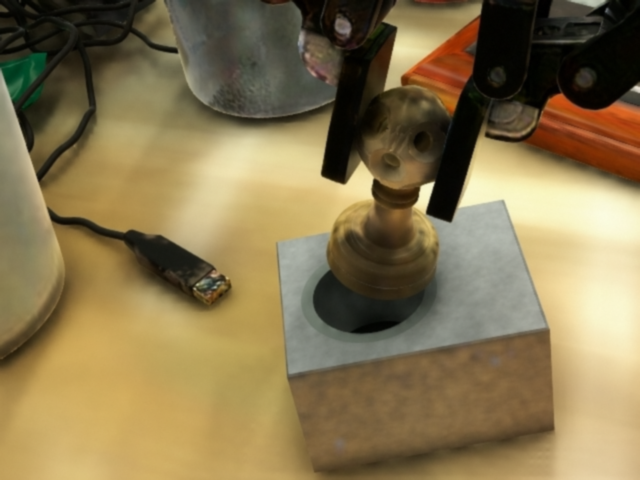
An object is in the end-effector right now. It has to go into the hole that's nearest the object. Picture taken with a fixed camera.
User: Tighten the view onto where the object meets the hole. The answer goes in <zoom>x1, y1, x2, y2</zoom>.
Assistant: <zoom>170, 40, 540, 410</zoom>
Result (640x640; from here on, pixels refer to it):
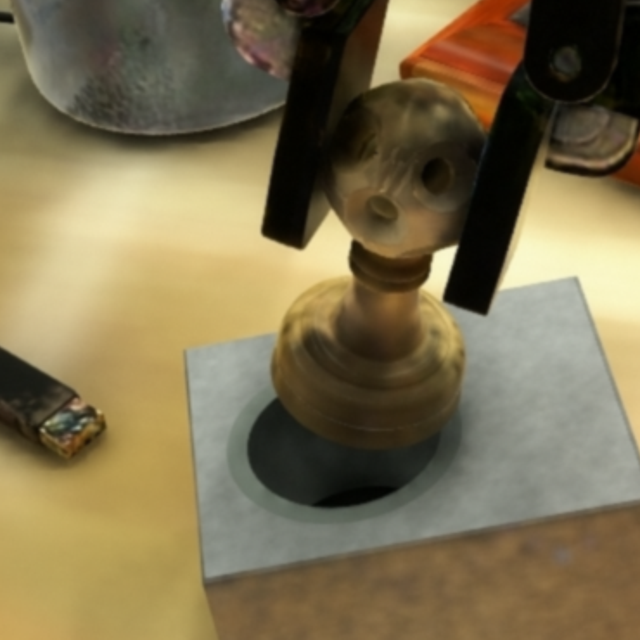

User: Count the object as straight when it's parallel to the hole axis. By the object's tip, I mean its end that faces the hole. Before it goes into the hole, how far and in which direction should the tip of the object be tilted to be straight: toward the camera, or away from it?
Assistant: 8° toward the camera

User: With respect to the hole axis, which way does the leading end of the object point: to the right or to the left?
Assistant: Left

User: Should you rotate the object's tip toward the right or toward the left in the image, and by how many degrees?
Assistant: Toward the right, 15°

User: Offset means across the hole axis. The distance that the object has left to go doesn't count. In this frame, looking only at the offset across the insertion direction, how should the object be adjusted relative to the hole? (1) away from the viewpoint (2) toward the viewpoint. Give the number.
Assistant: 2

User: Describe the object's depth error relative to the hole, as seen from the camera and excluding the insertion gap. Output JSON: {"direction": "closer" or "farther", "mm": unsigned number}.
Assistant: {"direction": "farther", "mm": 3.8}

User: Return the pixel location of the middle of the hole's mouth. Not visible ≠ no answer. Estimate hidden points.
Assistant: [343, 436]

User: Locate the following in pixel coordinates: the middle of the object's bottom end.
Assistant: [366, 376]

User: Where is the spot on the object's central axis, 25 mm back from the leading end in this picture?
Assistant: [389, 268]

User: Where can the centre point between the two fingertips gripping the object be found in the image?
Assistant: [390, 244]

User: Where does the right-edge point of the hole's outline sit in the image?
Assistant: [440, 418]

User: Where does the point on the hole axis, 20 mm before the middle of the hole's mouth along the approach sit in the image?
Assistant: [325, 345]

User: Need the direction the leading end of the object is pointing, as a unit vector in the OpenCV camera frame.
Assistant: [-0.10, 0.67, 0.73]

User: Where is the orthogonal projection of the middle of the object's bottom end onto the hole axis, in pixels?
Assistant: [335, 398]

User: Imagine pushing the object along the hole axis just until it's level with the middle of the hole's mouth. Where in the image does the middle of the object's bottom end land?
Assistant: [373, 414]

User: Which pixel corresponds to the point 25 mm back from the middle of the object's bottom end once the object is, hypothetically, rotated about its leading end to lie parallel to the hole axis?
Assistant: [344, 256]
